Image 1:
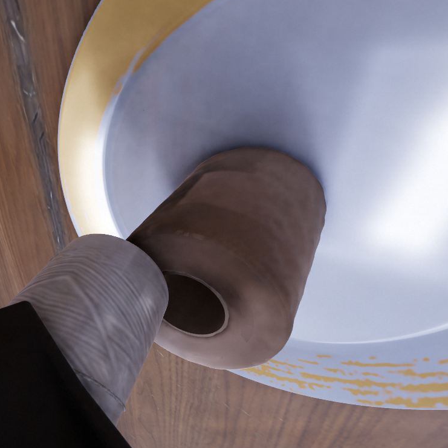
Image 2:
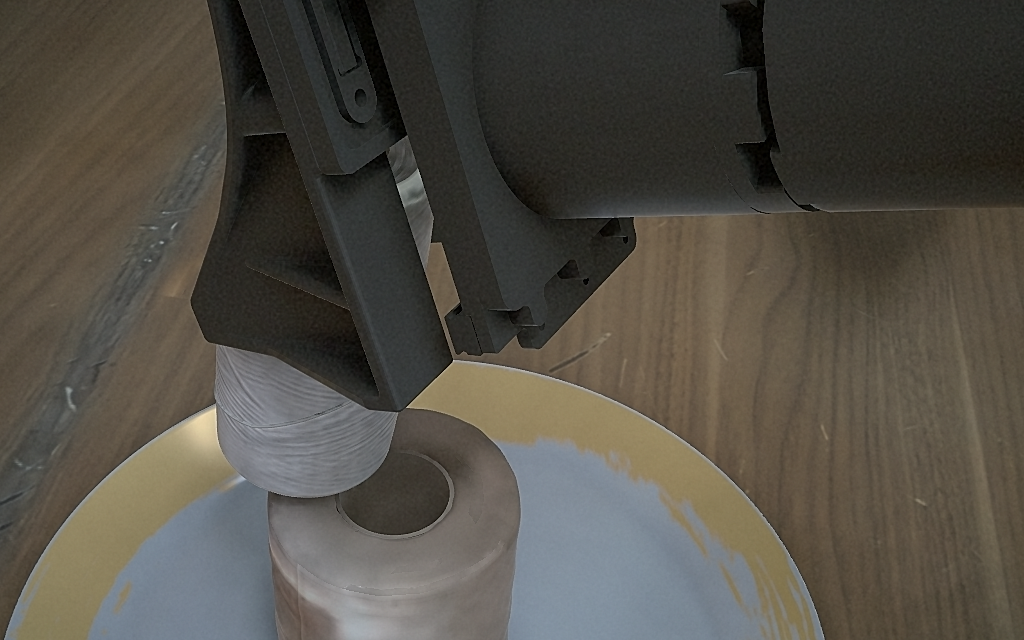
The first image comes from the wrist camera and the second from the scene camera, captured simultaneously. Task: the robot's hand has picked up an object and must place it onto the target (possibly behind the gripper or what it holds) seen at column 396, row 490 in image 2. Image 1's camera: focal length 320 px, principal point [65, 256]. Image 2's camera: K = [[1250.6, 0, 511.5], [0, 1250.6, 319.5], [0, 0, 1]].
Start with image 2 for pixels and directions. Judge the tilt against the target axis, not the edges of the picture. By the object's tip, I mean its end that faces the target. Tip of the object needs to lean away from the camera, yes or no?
No

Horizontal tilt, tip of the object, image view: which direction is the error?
Left

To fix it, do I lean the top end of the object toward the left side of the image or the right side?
Left side

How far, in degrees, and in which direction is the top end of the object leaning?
7° to the right

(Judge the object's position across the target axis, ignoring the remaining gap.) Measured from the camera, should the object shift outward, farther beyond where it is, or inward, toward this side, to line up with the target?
Inward

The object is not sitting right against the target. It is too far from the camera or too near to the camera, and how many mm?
Too far from the camera, by 15.8 mm.

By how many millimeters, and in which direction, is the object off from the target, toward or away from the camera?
15.8 mm away from the camera

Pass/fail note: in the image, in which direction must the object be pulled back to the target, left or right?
Right

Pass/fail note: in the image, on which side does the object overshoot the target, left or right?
Left
